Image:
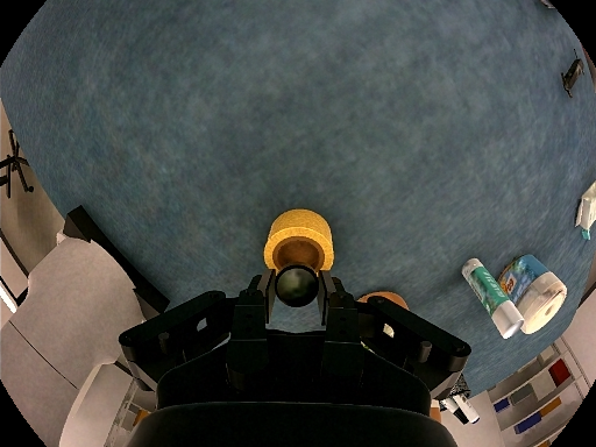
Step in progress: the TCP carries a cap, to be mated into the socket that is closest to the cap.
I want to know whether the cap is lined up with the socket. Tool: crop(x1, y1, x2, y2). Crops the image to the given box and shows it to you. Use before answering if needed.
crop(240, 200, 360, 320)
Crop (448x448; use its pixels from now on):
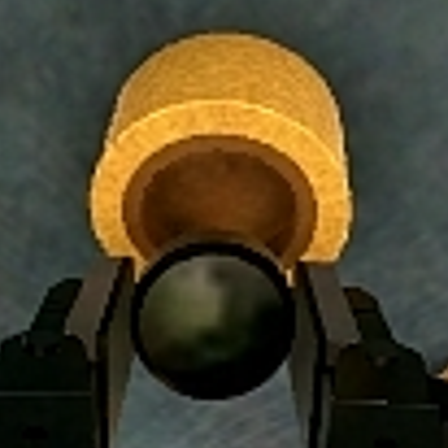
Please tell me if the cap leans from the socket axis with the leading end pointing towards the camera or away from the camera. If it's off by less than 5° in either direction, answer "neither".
away
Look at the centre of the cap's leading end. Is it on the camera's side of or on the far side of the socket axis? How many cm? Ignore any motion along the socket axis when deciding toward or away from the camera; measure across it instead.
far side, 0.91 cm
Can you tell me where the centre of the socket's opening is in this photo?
[219, 217]
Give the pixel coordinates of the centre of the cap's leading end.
[213, 303]
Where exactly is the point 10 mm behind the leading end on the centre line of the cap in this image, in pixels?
[211, 317]
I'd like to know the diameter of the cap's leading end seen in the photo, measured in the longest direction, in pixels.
156 px
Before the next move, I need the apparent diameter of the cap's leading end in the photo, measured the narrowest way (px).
148 px
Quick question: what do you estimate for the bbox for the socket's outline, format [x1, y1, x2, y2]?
[139, 149, 298, 277]
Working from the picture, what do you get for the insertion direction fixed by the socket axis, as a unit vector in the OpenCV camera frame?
[0.06, -0.46, 0.88]
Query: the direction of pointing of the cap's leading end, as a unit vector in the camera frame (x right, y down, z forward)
[0.02, -0.01, 1.00]
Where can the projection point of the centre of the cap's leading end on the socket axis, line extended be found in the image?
[214, 266]
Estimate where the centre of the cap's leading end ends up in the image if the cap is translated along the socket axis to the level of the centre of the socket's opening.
[217, 252]
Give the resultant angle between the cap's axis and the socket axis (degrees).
27.0°
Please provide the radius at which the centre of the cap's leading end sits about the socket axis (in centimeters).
0.91 cm
